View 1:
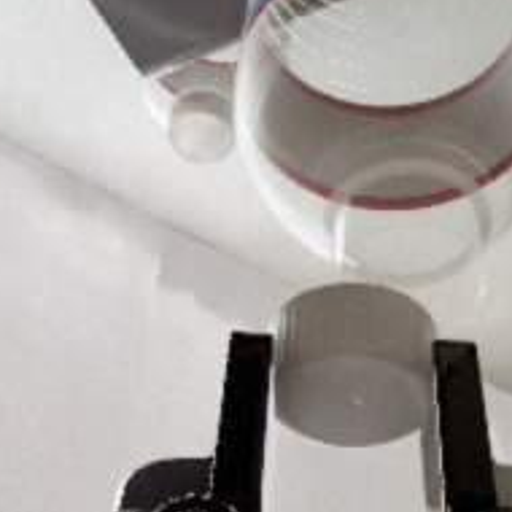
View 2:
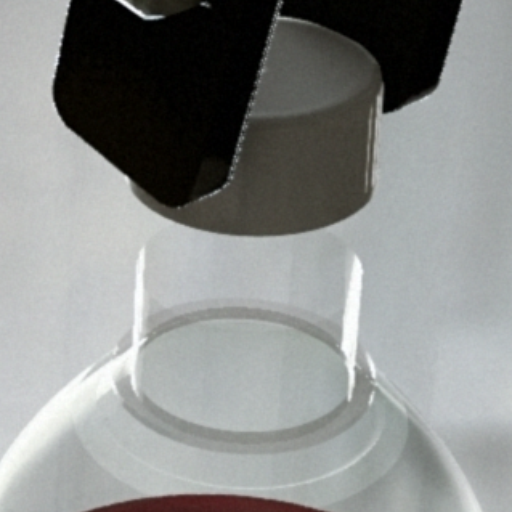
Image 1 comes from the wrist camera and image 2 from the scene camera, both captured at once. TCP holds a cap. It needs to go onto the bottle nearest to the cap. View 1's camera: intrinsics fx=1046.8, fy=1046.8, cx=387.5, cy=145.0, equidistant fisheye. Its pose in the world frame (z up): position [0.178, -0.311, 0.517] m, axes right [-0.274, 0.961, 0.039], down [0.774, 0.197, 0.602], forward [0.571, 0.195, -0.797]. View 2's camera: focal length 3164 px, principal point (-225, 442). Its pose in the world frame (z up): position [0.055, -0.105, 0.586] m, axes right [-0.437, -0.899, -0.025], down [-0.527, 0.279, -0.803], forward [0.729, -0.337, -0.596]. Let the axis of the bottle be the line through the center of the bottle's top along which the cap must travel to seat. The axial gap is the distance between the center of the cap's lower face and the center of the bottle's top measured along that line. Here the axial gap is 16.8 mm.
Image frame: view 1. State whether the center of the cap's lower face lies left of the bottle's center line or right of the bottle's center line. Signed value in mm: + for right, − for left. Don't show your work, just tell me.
-10
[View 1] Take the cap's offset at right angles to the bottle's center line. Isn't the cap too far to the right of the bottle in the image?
No
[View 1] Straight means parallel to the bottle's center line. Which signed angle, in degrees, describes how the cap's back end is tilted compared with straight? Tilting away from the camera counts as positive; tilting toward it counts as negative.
+2°
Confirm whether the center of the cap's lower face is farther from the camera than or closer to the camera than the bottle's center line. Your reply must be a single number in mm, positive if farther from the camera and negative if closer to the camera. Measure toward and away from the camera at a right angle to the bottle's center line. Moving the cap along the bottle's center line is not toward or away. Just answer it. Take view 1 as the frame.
+8
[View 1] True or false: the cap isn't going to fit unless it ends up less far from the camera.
True
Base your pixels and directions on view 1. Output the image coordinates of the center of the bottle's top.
(407, 230)
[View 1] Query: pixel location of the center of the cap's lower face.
(352, 340)
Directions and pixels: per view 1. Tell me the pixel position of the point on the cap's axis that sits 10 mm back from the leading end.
(352, 389)
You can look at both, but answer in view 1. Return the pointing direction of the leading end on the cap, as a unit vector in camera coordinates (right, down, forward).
[-0.02, -0.64, 0.77]
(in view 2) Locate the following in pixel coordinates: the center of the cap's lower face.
(251, 172)
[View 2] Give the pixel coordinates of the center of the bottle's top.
(242, 366)
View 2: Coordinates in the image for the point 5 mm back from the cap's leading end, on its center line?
(253, 132)
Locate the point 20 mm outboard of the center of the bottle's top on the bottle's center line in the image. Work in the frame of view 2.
(254, 211)
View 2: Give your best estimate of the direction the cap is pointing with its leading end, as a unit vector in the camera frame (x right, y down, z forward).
[0.04, 0.83, 0.56]
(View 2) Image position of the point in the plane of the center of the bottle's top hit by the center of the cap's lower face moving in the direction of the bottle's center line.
(241, 300)
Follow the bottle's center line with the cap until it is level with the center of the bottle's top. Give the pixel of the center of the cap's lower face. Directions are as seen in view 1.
(351, 268)
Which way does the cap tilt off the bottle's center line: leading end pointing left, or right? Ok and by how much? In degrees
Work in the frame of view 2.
Right, 1°
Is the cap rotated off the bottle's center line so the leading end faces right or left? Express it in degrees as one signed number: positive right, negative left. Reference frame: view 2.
+1
